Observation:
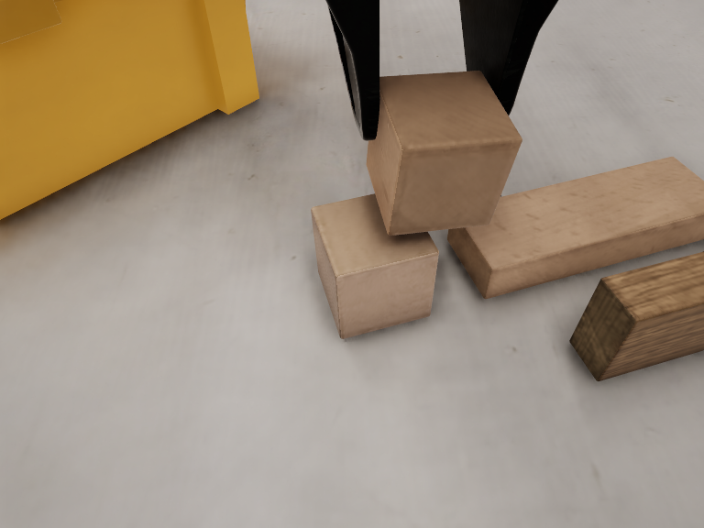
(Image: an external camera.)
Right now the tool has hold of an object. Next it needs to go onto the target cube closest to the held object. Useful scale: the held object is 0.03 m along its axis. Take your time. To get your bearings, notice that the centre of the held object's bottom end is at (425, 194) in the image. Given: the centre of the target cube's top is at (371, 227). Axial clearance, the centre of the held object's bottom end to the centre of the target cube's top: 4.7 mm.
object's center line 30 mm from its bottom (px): (445, 106)
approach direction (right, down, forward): [0.03, 0.67, 0.74]
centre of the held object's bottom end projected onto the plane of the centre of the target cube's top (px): (424, 206)
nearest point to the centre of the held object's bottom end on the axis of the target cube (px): (371, 215)
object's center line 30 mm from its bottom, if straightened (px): (434, 100)

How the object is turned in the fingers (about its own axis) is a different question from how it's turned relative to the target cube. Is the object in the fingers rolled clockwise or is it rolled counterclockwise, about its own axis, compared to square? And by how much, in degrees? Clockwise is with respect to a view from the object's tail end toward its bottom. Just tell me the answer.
clockwise, 1°

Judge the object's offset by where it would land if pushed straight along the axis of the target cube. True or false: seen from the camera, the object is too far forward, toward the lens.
False

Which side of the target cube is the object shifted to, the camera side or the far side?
The far side, 10.3 mm.

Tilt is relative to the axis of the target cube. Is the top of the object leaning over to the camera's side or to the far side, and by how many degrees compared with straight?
To the camera's side, 4 degrees.

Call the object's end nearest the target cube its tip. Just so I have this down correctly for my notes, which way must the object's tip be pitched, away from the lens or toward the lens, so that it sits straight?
Toward

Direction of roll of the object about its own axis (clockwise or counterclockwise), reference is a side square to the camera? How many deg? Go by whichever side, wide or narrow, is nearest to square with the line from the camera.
counterclockwise, 25°

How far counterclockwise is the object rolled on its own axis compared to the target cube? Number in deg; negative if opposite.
-5
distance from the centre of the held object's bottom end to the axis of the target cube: 18.1 mm
